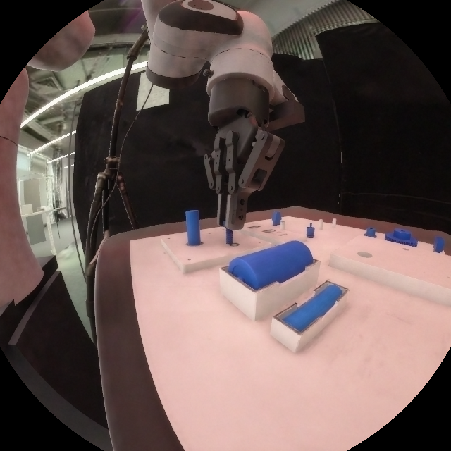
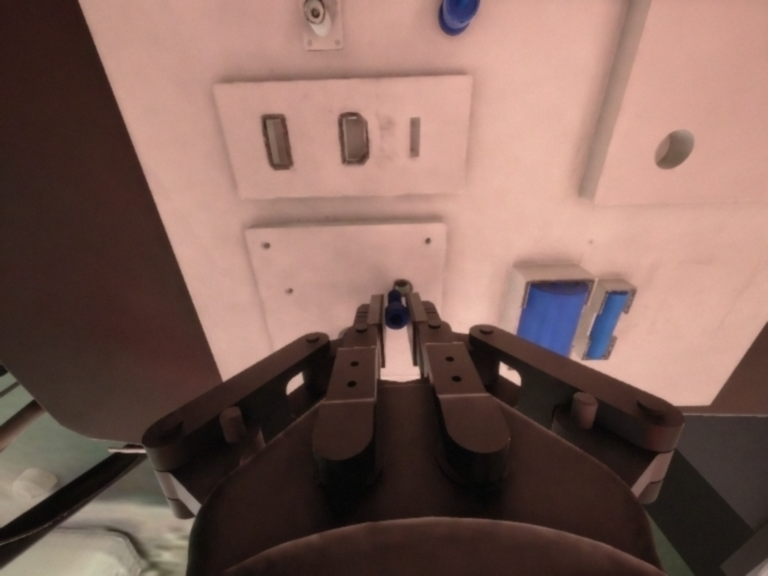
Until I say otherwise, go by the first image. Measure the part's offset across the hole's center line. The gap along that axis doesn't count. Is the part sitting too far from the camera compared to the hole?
Yes
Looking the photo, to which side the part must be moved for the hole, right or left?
Right
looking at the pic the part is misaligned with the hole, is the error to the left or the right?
to the left
